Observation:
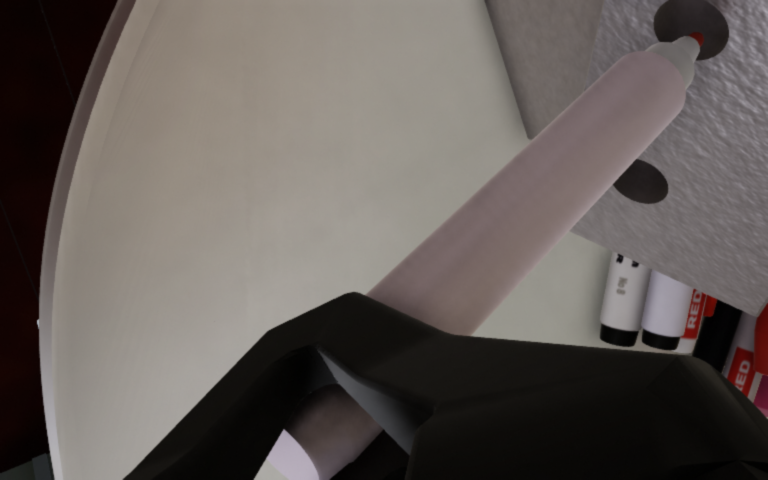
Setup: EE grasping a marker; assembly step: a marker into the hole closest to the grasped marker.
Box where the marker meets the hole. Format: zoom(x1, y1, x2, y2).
zoom(478, 0, 768, 290)
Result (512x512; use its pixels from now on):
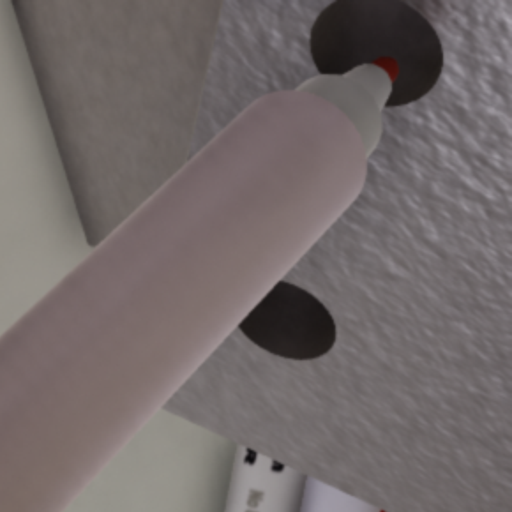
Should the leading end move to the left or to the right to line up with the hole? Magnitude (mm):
Left, 2.3 mm
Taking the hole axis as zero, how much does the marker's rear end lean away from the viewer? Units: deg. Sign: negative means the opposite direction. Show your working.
If it were straight, the marker would be seen about 40° from end-on
It's seen about 33° from end-on
Its rear end leans 40 - 33 = 7° toward the viewer, so its leading end points away from the viewer
Final answer: -7
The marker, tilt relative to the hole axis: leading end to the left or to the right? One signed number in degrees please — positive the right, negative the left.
8
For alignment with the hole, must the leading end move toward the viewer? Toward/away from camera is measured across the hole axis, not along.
No
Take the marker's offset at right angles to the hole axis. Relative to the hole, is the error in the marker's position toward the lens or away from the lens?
Toward the lens
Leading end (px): [392, 62]
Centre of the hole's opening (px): [374, 51]
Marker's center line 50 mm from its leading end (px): [174, 278]
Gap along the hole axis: 3.1 mm
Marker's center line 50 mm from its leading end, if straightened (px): [211, 359]
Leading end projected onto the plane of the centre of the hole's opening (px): [402, 46]
